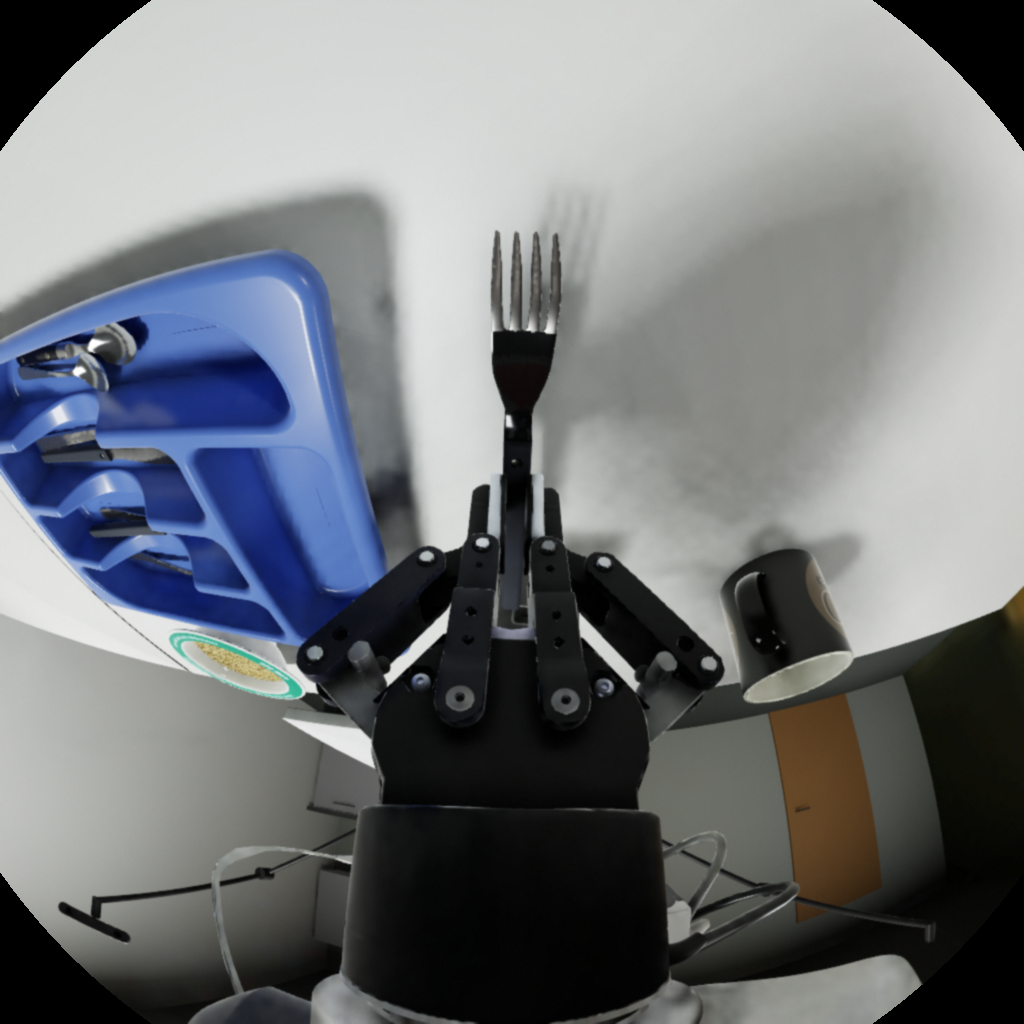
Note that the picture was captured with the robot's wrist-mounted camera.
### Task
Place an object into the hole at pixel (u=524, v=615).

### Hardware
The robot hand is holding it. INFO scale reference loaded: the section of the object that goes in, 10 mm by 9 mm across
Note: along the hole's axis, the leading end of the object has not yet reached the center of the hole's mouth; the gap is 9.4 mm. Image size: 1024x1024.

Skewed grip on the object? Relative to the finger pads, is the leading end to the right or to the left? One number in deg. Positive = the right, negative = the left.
0
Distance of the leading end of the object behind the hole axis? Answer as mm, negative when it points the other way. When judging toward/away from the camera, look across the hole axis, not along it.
+1.3
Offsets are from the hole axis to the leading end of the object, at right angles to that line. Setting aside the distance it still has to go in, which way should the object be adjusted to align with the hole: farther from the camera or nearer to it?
Nearer
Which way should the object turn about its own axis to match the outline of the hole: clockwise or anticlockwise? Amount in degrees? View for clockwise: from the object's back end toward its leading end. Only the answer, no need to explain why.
clockwise, 1 degree
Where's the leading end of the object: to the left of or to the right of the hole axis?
left
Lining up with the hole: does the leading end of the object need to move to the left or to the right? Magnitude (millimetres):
right, 8.0 mm
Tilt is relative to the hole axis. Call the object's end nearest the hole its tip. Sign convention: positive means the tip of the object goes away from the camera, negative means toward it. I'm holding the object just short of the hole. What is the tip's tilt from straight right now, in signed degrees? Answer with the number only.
-4
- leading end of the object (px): (511, 604)
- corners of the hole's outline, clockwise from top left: (514, 606), (534, 608), (533, 624), (513, 622)
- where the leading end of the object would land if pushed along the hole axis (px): (510, 612)
